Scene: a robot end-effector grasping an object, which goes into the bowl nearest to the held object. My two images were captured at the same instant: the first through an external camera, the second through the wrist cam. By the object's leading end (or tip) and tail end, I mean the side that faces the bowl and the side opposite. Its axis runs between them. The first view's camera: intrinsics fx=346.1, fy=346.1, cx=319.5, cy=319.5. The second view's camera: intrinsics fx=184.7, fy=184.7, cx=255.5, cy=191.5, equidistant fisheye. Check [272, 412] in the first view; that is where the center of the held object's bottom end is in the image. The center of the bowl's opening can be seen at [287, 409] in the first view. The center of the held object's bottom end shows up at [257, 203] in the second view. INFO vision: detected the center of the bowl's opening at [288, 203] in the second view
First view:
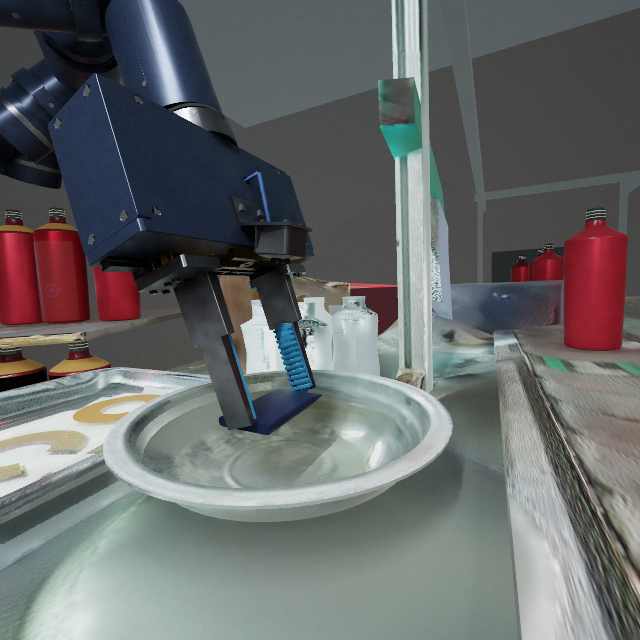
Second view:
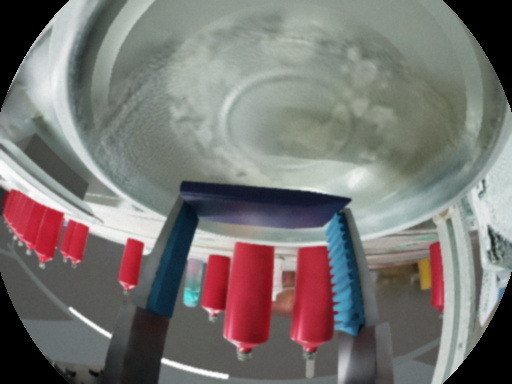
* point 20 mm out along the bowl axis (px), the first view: [285, 379]
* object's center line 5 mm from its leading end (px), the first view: [272, 405]
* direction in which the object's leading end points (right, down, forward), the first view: [0.03, 0.99, 0.10]
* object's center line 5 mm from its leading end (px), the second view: [256, 214]
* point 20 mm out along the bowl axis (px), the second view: [286, 247]
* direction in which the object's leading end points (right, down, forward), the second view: [0.10, -0.89, 0.44]
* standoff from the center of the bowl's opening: 2 mm
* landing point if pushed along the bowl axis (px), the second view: [258, 199]
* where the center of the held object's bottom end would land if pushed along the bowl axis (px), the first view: [272, 415]
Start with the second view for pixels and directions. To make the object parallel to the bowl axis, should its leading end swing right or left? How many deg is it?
1 degree left
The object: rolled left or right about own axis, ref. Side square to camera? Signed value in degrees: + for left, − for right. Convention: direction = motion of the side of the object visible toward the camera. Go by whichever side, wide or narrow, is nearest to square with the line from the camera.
2
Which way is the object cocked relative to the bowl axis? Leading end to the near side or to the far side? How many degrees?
1 degree to the near side
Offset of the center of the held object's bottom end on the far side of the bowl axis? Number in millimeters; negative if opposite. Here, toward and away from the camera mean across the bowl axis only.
-3
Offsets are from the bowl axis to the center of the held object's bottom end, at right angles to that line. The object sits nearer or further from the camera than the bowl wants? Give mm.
Nearer, 3 mm.
